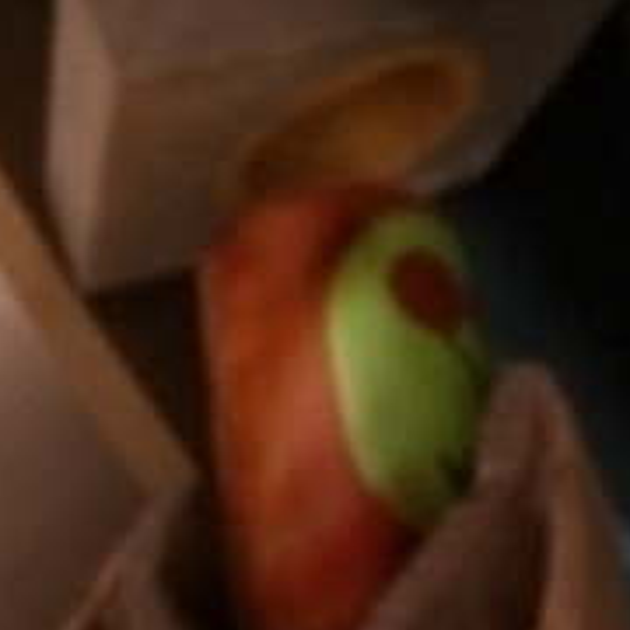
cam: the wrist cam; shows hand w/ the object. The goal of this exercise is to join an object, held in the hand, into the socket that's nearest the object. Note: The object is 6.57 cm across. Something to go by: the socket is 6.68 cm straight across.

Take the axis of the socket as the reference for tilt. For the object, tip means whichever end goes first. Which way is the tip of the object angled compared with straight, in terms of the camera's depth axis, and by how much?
Away from the camera, 15°

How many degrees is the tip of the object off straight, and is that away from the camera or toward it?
15°, away from the camera

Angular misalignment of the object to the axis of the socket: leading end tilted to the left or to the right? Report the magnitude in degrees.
Right, 13 degrees

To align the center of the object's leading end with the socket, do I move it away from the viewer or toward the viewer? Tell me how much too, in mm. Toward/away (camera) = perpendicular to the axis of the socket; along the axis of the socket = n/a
Can't tell exactly from this view: probably between 9 mm toward and 2 mm away. I'd look again from closer, or from another side.

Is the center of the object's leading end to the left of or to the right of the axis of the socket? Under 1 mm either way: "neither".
Left

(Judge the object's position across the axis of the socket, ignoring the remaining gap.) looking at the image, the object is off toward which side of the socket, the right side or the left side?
the left side

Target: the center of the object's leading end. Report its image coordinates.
(323,231)

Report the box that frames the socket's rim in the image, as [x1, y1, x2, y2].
[236, 61, 464, 209]

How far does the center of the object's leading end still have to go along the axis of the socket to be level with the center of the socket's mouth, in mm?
17 mm

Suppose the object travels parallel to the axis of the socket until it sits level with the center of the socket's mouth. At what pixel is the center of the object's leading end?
(296,176)

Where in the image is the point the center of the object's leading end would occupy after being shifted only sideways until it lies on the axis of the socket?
(383,197)
